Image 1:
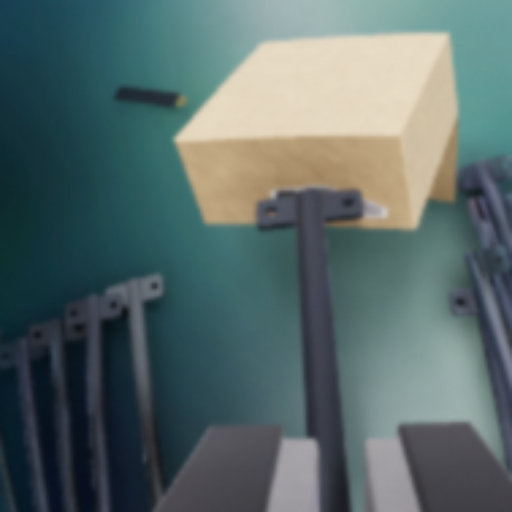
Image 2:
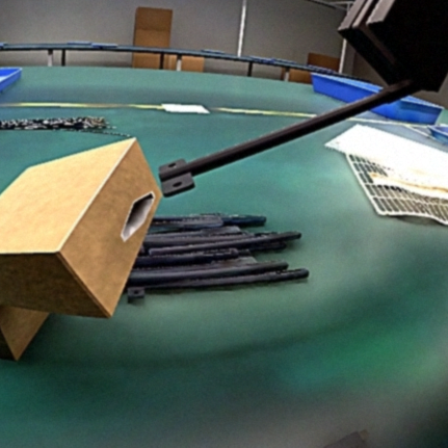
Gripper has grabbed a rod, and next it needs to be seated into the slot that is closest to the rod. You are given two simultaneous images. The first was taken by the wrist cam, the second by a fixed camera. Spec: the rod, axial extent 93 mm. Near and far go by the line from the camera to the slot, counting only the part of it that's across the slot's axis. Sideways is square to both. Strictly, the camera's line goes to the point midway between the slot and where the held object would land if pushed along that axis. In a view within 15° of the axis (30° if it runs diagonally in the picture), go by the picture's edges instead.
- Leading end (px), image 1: (308, 195)
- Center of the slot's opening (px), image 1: (327, 200)
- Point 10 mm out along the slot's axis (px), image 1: (310, 232)
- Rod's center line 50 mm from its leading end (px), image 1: (325, 432)
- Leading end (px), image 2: (160, 180)
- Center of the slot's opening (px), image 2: (138, 212)
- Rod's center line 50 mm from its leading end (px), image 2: (337, 115)
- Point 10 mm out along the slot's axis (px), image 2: (173, 206)
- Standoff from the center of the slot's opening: 9.2 mm
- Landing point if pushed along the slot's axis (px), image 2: (128, 186)
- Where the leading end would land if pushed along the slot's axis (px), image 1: (324, 166)

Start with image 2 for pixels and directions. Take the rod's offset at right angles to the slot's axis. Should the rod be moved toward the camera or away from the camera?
away from the camera

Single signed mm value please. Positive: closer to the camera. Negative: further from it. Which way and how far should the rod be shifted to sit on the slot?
-3.2

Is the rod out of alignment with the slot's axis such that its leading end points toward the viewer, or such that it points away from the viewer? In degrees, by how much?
Toward, 19°

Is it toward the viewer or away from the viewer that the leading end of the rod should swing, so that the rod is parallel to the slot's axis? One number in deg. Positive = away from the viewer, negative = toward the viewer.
+19

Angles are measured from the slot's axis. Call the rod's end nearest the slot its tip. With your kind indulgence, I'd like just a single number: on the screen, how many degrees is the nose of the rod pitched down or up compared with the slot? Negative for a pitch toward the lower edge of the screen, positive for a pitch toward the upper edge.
-9°

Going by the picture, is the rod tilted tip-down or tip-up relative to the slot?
tip-down

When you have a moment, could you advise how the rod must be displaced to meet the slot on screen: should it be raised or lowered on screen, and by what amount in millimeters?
Lowered, 7.1 mm

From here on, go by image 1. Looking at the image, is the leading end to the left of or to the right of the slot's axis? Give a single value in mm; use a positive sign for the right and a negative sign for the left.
-3.5

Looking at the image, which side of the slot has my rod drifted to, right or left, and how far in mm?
Left, 3.5 mm
